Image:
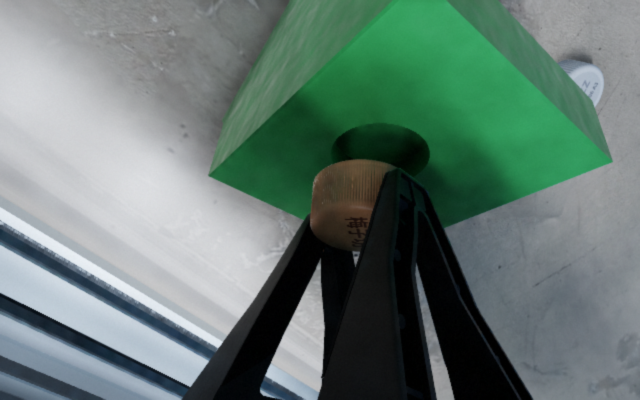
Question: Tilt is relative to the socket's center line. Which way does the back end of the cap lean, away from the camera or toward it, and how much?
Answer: Away from the camera, 1.5 degrees.
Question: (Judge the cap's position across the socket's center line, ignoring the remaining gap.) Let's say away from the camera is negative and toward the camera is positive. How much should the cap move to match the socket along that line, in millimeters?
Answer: -4 mm
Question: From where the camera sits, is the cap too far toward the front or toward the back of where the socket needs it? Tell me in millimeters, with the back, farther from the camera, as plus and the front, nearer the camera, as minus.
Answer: -4 mm
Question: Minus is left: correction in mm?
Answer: 5 mm
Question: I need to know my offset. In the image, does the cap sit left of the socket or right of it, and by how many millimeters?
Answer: Left of it, 5 mm
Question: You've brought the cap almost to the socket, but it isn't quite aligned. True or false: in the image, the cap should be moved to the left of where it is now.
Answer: False
